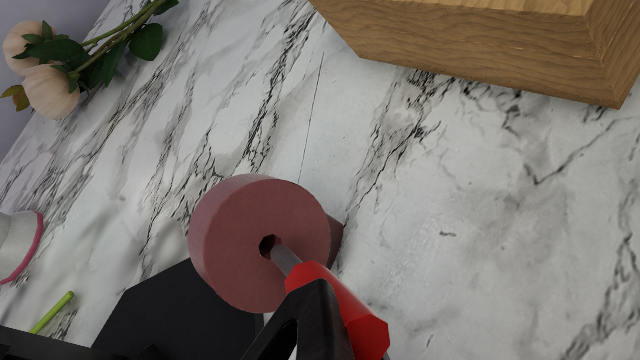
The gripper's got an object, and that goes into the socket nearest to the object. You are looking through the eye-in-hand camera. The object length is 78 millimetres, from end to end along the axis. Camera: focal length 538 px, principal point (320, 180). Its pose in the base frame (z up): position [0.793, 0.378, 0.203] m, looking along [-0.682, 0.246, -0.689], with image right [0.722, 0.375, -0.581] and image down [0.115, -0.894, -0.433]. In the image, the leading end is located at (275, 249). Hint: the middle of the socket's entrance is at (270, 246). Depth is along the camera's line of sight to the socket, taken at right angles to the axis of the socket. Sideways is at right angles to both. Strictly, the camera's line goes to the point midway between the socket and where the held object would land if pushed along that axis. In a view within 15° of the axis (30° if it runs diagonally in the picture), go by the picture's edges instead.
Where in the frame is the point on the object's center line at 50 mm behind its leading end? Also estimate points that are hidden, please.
(322, 300)
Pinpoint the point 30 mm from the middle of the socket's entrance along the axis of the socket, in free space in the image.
(302, 265)
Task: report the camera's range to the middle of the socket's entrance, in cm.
21.4 cm
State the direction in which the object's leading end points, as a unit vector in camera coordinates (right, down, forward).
[-0.36, -0.19, 0.92]
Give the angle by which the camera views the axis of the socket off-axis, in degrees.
25°
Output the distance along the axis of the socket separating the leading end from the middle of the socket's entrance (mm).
6.0 mm
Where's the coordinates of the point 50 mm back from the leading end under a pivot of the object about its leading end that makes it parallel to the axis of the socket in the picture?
(338, 284)
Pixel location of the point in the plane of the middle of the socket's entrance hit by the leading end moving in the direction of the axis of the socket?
(270, 245)
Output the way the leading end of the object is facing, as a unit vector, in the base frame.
[-0.90, 0.26, -0.34]
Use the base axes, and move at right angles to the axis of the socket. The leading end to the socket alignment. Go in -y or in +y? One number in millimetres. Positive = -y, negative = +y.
+0.2
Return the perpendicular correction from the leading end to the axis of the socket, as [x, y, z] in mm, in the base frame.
[0.1, -0.2, -0.5]
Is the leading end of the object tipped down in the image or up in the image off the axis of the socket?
Up
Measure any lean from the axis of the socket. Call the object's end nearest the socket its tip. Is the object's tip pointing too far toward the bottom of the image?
No
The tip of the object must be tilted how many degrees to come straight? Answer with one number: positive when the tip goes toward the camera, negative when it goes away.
+2°
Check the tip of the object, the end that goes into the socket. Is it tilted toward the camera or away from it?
Away from it
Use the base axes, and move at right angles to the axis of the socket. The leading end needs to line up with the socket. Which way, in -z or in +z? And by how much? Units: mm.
-z, 0.5 mm
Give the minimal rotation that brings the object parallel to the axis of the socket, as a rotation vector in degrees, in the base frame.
[-2, 3, 7]
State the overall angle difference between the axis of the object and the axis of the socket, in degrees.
8°
